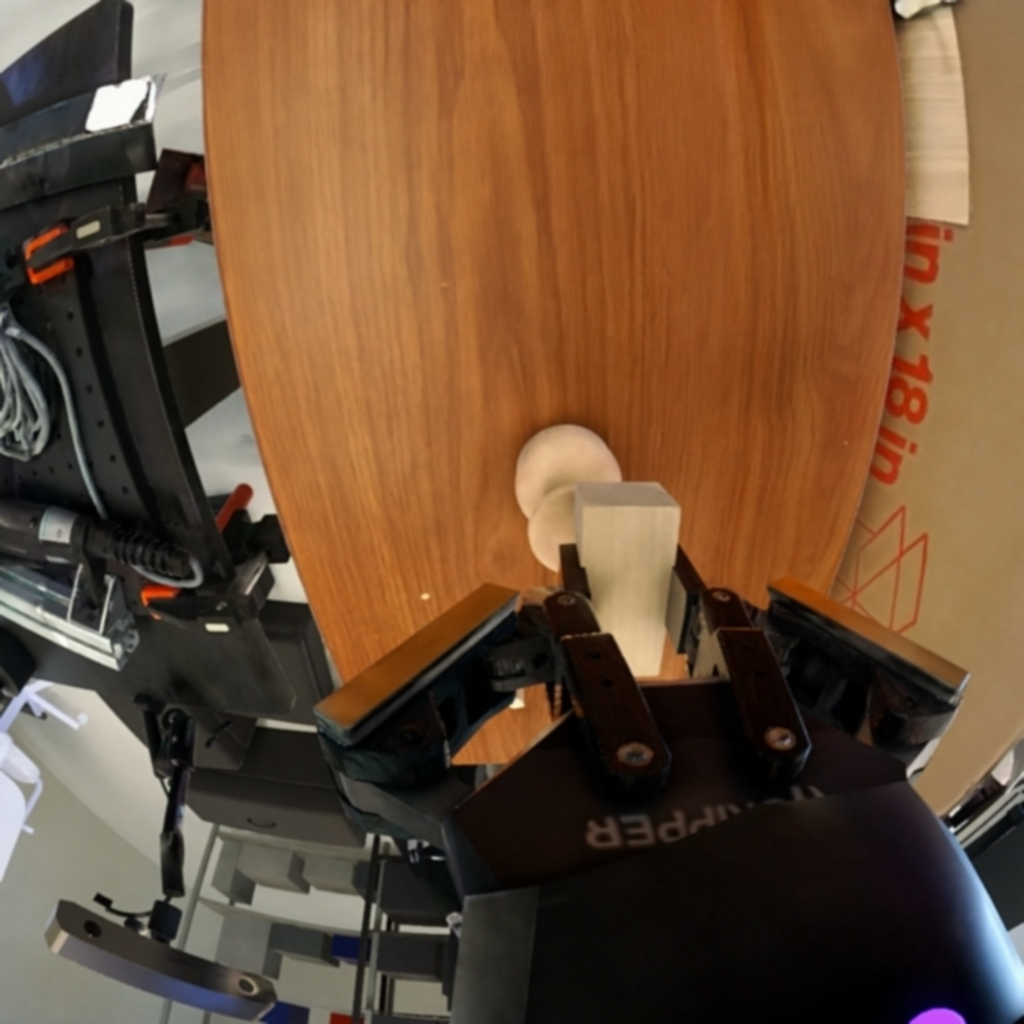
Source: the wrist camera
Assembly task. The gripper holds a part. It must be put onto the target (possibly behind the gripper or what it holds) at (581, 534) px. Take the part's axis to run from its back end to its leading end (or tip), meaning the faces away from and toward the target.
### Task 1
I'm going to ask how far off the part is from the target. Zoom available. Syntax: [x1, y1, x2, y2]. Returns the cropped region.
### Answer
[440, 400, 690, 650]
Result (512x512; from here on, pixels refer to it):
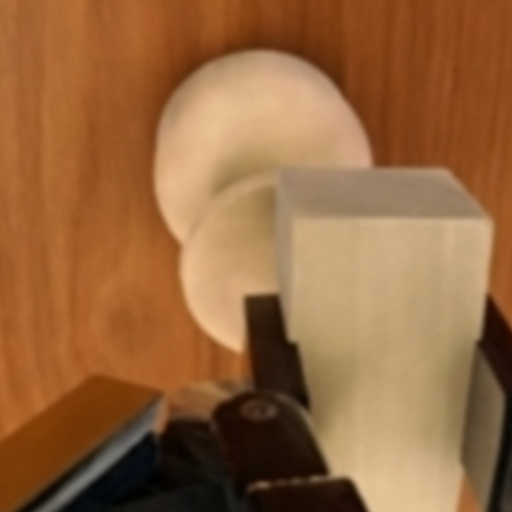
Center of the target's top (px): (289, 275)
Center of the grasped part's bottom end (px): (353, 332)
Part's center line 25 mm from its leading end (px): (374, 398)
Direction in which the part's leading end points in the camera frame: [0.05, -0.32, 0.95]
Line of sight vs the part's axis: 26 degrees
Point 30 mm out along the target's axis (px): (315, 375)
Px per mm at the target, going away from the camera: 4.4
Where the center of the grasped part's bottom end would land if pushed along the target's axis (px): (337, 282)
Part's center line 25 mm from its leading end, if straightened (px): (381, 425)
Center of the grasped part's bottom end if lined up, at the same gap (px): (302, 324)
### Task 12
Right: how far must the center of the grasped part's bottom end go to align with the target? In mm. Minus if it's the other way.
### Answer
-8
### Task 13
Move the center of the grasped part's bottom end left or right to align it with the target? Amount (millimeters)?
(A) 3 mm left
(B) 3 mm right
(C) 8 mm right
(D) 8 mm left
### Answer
D
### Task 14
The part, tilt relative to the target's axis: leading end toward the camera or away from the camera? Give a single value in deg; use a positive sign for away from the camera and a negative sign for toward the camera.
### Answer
13
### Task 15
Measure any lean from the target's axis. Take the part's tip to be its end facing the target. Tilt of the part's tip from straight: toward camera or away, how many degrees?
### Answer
Away, 13°
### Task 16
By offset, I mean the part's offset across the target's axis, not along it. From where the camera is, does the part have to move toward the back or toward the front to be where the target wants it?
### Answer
front
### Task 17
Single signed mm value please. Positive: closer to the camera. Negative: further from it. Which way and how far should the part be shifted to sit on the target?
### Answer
5
